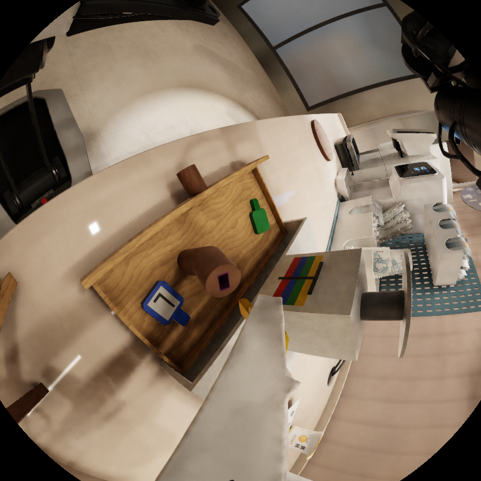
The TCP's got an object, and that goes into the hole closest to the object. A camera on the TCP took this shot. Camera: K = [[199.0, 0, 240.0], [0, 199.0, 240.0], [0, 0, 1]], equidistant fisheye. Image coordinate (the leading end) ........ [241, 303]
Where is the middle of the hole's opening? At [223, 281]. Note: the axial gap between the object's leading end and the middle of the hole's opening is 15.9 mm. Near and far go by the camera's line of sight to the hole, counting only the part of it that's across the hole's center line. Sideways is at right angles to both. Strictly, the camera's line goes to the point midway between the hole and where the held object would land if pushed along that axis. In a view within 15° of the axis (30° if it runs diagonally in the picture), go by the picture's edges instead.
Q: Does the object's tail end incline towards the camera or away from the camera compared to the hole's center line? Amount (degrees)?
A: Towards, 1°
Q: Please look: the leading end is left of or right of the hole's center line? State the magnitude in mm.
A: 0 mm
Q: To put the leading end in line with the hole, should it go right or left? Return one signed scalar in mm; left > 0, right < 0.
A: 0
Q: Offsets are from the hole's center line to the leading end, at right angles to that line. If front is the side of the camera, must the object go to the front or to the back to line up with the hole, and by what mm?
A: To the front, 7 mm.
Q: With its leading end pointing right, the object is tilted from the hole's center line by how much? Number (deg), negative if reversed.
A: 0
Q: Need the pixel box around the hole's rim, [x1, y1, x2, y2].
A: [218, 272, 229, 290]
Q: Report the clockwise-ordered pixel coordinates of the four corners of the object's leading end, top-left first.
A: [237, 299], [243, 296], [244, 306], [239, 309]
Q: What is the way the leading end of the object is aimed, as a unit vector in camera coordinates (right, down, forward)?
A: [-0.50, -0.39, 0.78]
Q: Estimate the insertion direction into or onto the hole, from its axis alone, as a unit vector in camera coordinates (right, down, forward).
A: [-0.50, -0.40, 0.77]
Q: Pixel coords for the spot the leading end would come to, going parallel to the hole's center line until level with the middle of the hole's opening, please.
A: [228, 287]
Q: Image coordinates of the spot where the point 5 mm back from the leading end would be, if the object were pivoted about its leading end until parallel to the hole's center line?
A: [245, 308]
